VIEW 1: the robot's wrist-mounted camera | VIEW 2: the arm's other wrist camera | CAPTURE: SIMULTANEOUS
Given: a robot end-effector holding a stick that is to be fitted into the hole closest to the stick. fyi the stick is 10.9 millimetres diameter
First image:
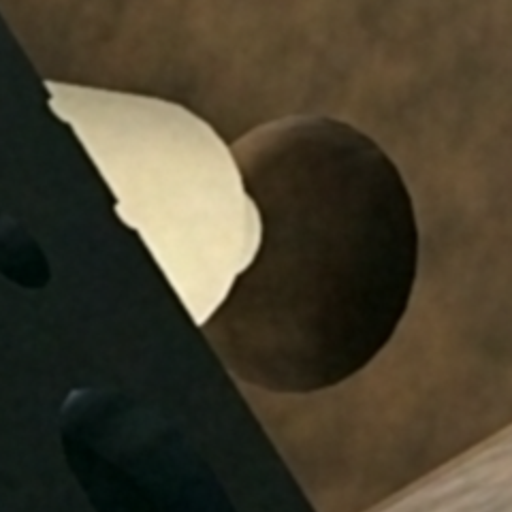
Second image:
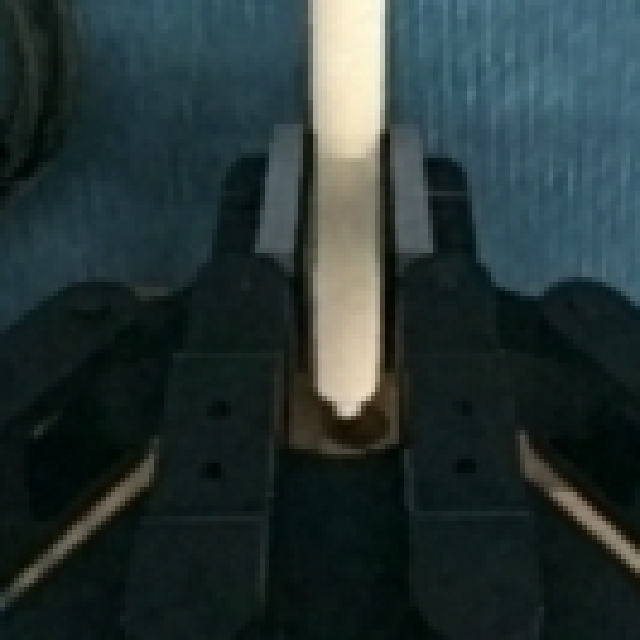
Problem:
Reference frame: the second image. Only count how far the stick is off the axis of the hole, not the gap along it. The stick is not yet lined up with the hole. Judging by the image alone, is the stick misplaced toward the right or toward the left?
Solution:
Toward the left
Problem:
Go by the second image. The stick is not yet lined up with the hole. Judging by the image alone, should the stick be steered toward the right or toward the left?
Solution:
Toward the right
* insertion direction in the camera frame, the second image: [-0.09, 0.86, 0.50]
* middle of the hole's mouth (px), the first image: [296, 253]
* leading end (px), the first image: [227, 232]
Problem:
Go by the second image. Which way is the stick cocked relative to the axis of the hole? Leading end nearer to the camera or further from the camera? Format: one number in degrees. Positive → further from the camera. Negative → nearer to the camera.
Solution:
2
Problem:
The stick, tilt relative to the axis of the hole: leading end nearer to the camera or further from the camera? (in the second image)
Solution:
further
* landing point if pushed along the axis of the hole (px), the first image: [243, 235]
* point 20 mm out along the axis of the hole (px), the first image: [31, 202]
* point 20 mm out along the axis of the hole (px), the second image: [360, 339]
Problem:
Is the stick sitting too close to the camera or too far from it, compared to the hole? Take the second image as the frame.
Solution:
Too far
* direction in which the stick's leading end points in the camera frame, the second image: [-0.07, 0.84, 0.54]
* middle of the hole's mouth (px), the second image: [356, 424]
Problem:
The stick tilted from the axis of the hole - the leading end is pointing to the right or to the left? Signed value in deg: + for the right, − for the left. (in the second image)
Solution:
2
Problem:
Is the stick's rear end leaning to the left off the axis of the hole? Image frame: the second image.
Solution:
yes
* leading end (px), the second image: [346, 410]
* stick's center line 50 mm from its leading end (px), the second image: [347, 187]
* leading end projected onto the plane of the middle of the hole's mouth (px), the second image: [346, 415]
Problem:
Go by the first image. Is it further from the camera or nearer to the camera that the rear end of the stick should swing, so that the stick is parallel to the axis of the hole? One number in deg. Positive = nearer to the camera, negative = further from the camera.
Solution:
0
